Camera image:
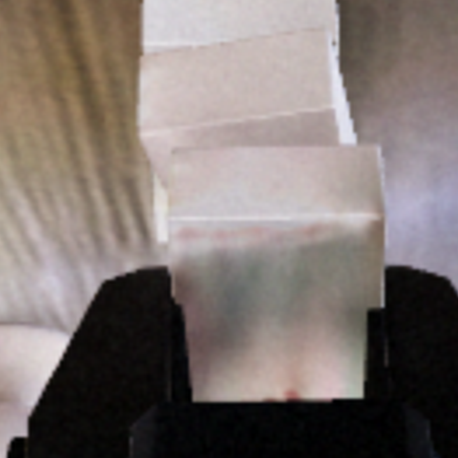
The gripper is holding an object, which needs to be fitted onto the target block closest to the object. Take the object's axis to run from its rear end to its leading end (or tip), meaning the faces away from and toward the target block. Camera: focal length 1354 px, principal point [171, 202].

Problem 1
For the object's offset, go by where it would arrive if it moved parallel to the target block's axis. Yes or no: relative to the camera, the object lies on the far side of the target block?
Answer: No
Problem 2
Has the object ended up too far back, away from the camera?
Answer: No
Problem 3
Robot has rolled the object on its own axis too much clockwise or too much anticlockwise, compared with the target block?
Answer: clockwise
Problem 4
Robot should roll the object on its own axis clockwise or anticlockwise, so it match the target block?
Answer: anticlockwise
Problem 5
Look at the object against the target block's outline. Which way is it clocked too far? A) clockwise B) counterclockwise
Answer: A
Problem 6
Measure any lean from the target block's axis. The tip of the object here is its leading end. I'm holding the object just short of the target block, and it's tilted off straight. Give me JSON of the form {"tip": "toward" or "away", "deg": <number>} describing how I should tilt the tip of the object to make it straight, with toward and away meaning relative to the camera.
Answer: {"tip": "toward", "deg": 15}
